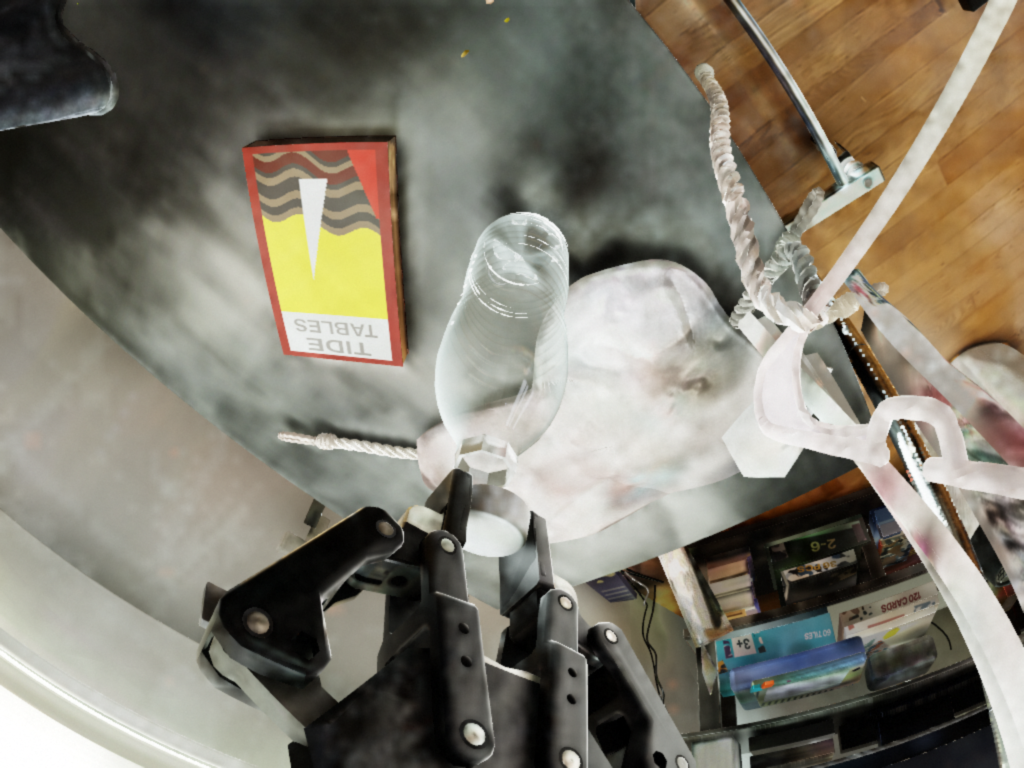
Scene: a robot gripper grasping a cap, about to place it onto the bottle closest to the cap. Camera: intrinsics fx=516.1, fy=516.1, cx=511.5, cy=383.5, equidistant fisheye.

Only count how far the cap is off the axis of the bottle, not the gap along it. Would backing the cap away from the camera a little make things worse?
No

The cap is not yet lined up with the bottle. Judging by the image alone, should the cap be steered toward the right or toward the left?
Toward the left

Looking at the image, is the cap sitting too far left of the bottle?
No

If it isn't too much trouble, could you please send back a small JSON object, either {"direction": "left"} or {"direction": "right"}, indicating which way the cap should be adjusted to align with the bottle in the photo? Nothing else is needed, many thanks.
{"direction": "left"}

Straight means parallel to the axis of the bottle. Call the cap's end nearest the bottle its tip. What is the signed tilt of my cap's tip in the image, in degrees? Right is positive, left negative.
3°

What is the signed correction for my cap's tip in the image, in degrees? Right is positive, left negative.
-3°

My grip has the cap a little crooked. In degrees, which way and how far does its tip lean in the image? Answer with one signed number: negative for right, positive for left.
-3°
